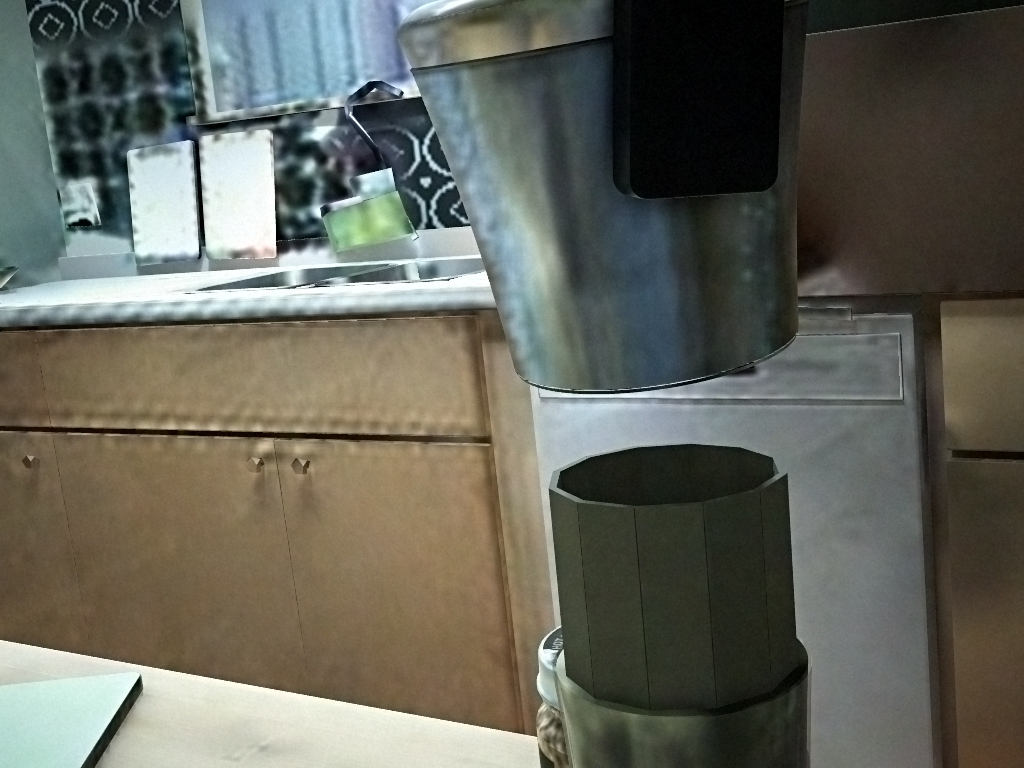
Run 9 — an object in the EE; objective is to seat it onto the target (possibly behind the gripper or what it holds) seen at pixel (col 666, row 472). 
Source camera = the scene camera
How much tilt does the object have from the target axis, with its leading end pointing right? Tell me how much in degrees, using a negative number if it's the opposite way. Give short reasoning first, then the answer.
Leading end at (654, 346)
50 mm back along its center line: (609, 46)
If it were straight, that would be at (631, 44)
The difference has a component of 22.1 px left
At about 6.27 px/mm, that's 22.1 / 6.27 = 3.5 mm
Its back end leans asin(3.5 / 50) = 4° that way, so its leading end points right
Final answer: 4
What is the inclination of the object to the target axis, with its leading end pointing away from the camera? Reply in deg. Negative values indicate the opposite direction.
6
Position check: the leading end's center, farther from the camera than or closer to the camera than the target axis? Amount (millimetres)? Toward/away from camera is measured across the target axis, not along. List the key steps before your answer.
Leading end at (654, 346), target at (666, 472)
Gap along the axis ≈ 24.3 mm
Pushed straight on, it lands at (664, 484)
Its miss has a component of 11.8 px closer to the camera
Scale that way ≈ 1.55 px/mm
Offset = 11.8 / 1.55 = 7.6 mm
Final answer: Closer, 7.6 mm
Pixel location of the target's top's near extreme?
(668, 507)
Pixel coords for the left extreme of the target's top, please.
(547, 479)
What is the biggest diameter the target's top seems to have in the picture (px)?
238 px
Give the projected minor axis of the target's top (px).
64 px
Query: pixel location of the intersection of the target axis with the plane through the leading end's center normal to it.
(656, 339)
